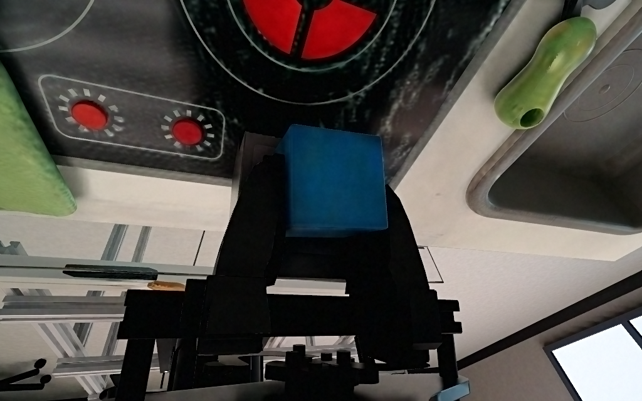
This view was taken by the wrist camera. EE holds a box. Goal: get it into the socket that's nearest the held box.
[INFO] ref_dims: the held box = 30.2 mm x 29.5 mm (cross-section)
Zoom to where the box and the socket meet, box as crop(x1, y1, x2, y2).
crop(230, 120, 390, 280)
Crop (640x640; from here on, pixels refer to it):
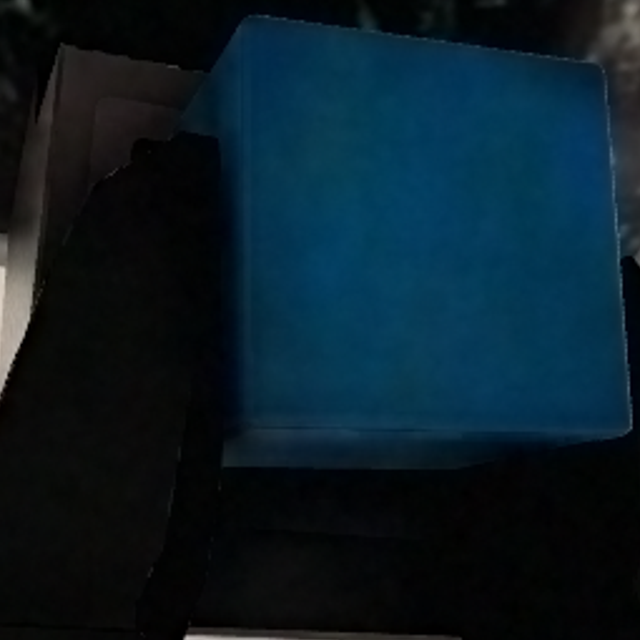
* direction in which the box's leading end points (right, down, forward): [-0.36, 0.20, 0.91]
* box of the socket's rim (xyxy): [100, 136, 448, 503]
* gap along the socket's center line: 2 mm

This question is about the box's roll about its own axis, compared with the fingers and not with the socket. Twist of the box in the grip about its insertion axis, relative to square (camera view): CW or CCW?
CCW

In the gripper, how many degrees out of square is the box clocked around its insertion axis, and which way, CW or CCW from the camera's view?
5° CCW

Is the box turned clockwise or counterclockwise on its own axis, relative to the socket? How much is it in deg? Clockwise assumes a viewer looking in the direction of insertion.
counterclockwise, 4°

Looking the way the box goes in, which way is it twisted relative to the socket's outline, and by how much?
Counterclockwise, 4°
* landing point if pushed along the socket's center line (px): (304, 318)
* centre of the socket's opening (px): (288, 323)

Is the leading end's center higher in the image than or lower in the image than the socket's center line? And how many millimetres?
higher, 1 mm

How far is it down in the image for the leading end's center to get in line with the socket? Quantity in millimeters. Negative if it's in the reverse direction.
1
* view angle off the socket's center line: 21°
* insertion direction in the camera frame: [-0.36, 0.21, 0.91]
